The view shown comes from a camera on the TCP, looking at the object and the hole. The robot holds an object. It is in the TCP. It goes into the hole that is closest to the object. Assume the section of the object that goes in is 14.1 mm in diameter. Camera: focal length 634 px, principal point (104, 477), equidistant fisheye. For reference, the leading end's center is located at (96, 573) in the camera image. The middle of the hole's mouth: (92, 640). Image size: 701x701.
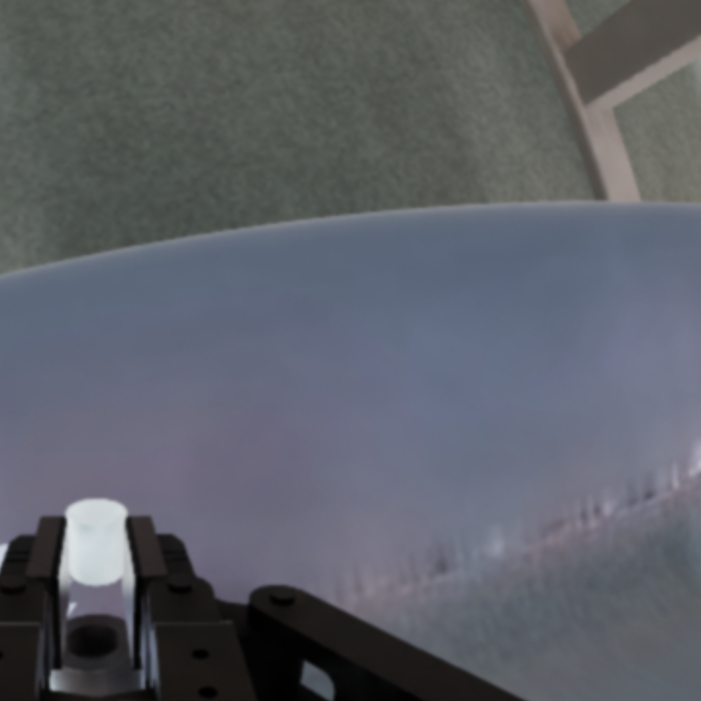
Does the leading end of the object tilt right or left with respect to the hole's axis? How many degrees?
Left, 4°
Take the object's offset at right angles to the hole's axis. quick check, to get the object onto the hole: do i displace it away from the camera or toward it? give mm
away from the camera, 3.7 mm
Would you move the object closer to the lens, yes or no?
No
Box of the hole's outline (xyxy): [64, 624, 120, 658]
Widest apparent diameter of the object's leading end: 55 px
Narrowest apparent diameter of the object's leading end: 28 px
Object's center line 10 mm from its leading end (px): (96, 538)
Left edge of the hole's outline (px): (64, 643)
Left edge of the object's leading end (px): (69, 573)
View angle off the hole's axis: 53°
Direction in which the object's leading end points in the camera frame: [0.00, 0.93, 0.37]
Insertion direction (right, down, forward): [0.06, 0.92, 0.39]
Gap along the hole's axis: 24.2 mm
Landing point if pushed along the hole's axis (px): (103, 648)
